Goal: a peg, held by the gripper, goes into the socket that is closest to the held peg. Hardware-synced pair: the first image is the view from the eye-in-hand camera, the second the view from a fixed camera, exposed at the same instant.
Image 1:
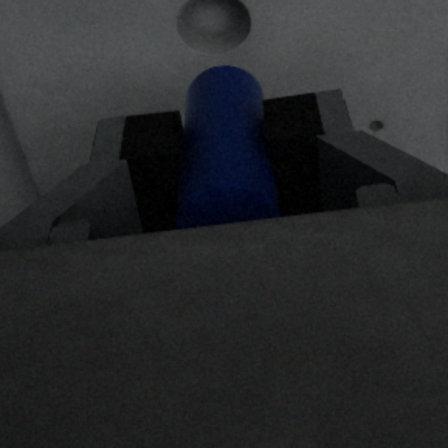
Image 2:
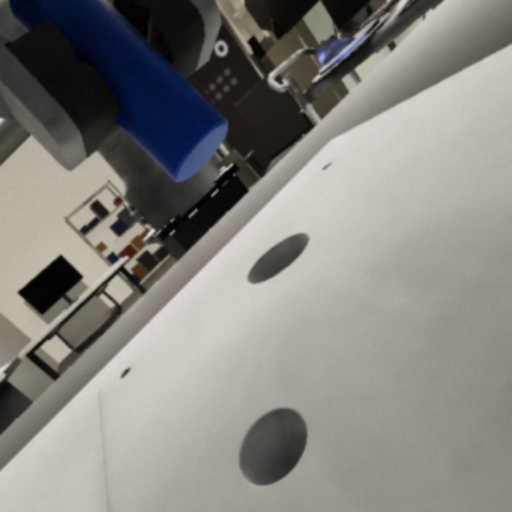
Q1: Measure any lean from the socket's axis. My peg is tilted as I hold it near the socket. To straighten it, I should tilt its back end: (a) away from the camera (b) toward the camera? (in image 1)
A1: a
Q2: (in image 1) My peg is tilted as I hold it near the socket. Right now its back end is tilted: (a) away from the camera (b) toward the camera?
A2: b
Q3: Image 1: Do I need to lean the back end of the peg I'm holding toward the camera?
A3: No.
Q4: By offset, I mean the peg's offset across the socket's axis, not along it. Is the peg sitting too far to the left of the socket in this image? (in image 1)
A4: No
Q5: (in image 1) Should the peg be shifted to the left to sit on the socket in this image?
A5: Yes
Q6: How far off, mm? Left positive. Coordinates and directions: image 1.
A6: -1.7 mm
